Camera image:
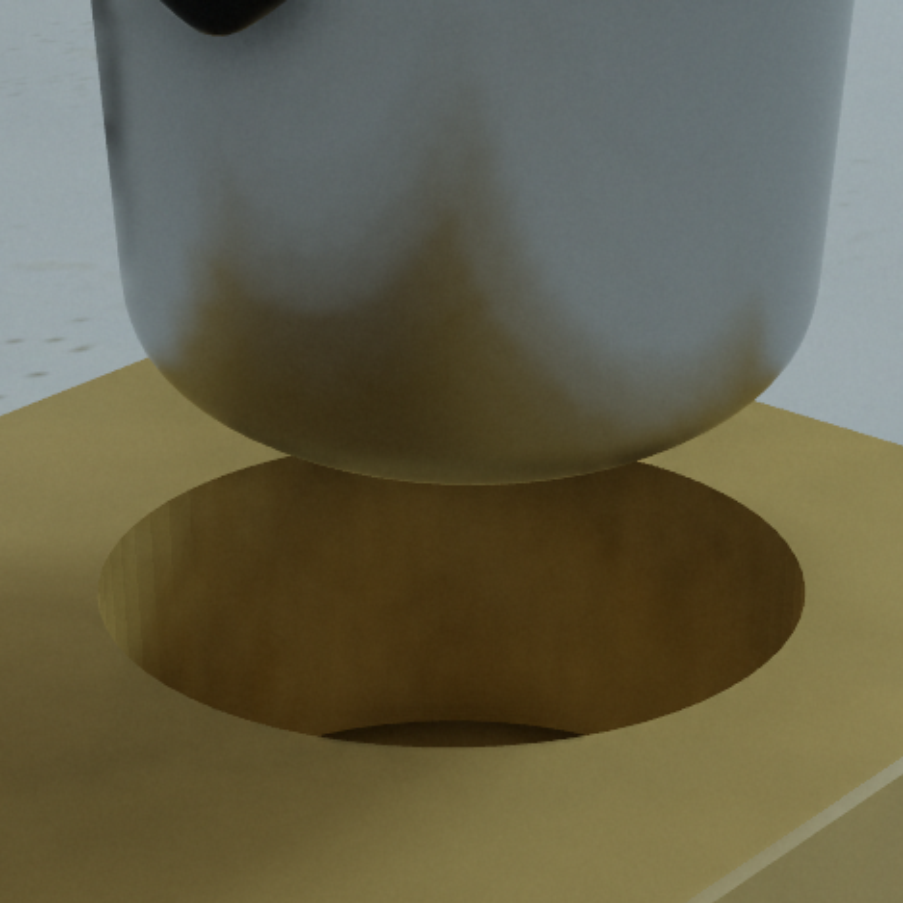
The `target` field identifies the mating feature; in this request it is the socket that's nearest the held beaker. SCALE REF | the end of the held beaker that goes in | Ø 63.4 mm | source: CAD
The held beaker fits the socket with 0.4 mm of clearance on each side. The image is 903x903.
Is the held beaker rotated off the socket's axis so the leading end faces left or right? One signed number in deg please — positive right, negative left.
0
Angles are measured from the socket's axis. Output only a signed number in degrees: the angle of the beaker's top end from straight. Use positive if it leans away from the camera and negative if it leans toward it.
-11
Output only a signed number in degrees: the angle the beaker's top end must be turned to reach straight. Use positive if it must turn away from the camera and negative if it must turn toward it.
11
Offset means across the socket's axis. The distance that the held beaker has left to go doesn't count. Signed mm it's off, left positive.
-1.7 mm
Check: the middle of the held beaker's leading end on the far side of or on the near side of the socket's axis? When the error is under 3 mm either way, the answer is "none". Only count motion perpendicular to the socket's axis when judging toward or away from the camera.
far side
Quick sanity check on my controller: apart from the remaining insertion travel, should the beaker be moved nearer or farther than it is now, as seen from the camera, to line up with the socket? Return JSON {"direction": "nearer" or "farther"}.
{"direction": "nearer"}
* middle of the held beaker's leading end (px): (469, 304)
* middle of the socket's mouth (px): (451, 577)
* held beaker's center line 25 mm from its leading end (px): (471, 45)
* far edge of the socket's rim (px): (452, 438)
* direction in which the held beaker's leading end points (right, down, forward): [0.00, 0.71, 0.70]
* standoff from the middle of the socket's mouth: 21.1 mm
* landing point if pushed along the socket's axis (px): (469, 518)
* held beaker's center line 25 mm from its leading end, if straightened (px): (470, 24)
